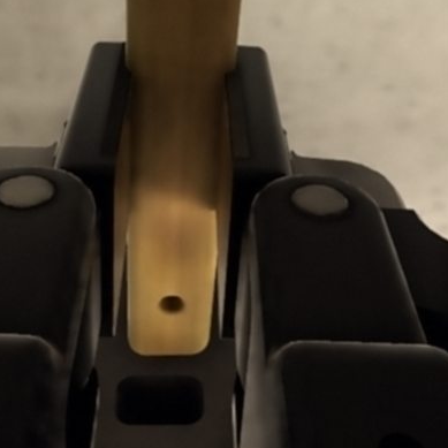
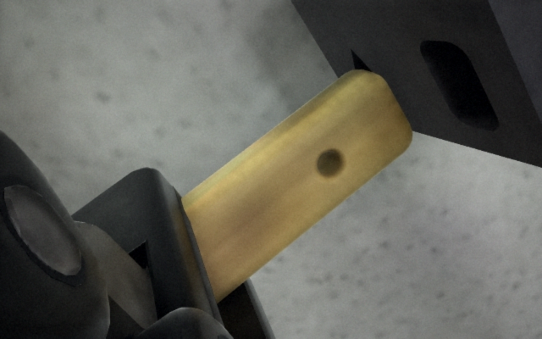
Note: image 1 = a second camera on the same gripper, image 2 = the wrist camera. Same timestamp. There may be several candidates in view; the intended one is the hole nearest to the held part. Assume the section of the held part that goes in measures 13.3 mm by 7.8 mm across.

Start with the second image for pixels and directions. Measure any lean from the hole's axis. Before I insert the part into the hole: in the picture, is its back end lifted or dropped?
Lifted
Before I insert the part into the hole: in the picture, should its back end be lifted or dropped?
Dropped
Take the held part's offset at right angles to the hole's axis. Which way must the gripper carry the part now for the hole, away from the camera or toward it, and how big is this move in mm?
Toward the camera, 5 mm.
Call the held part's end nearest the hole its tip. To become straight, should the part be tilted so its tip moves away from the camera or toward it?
It should be tilted so its tip moves away from the camera.
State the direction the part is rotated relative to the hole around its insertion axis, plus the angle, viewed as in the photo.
counterclockwise, 2.2°
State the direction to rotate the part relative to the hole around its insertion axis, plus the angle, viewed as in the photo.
clockwise, 2.2°
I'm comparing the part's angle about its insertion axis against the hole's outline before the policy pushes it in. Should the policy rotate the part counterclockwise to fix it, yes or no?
No.
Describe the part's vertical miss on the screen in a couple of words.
Too far up
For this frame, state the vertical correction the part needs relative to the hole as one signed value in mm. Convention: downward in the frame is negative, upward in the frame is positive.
-5 mm
